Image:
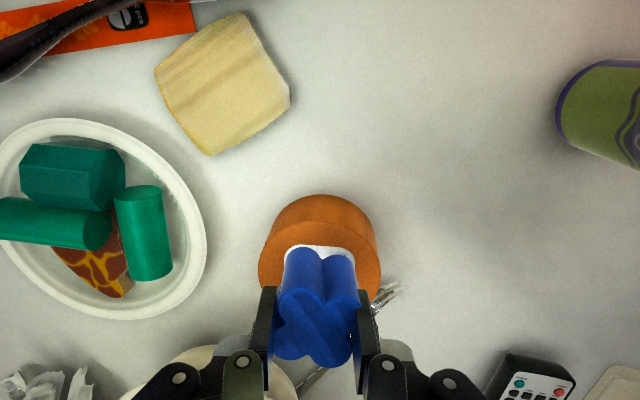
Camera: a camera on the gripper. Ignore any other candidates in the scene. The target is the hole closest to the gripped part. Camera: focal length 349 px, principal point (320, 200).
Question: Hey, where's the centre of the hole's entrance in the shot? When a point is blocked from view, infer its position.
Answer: (318, 276)

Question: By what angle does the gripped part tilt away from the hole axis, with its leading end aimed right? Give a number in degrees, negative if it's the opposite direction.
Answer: -3

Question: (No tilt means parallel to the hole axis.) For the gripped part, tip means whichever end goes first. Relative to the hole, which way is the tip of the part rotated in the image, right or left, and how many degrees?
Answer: Left, 3 degrees

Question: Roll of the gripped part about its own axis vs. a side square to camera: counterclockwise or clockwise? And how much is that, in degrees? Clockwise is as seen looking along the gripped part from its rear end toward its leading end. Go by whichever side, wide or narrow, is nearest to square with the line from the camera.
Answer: clockwise, 14°

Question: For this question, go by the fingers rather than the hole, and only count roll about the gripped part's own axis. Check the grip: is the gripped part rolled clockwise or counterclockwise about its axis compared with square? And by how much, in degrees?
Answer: clockwise, 12°

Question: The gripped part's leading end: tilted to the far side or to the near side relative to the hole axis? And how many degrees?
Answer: far side, 6°

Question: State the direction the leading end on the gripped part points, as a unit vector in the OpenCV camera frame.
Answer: [-0.01, -0.30, 0.95]

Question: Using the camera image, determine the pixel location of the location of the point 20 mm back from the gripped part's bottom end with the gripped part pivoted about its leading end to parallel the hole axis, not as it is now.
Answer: (312, 306)

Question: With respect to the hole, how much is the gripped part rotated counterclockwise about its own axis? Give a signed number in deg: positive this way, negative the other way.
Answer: -11

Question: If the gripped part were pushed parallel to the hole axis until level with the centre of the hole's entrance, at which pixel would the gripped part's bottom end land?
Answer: (319, 253)

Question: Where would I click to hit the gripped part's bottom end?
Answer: (315, 281)

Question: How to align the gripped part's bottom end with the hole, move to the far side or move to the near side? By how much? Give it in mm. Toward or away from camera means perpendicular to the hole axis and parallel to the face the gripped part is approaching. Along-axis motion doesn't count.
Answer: far side, 16.1 mm
